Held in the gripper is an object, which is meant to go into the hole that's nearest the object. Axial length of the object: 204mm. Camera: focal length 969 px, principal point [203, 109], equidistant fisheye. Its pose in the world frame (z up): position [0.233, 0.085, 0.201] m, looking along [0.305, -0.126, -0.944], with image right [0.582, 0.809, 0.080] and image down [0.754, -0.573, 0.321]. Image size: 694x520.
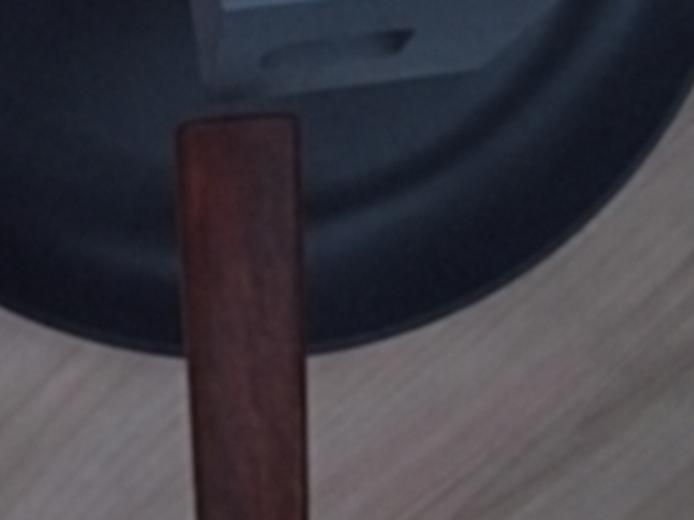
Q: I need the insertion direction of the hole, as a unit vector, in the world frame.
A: [-0.75, 0.41, -0.52]
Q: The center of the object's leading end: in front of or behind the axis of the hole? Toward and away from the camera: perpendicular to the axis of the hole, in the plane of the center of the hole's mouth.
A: behind
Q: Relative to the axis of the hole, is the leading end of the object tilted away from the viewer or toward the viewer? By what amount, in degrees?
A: 2° away
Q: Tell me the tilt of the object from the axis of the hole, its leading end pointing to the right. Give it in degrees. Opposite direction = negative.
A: 6
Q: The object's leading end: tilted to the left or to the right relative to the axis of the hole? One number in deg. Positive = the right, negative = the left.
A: 6
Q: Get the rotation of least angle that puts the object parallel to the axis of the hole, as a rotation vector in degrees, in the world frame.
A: [-2, 2, 5]
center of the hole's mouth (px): [335, 51]
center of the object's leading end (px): [235, 119]
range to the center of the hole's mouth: 12.6 cm
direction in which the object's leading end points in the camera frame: [-0.03, -0.97, 0.23]
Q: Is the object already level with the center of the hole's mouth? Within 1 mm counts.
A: no
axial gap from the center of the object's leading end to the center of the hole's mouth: 5.2 mm
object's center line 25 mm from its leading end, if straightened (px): [263, 301]
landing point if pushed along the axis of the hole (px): [230, 83]
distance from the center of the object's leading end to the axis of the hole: 16.4 mm
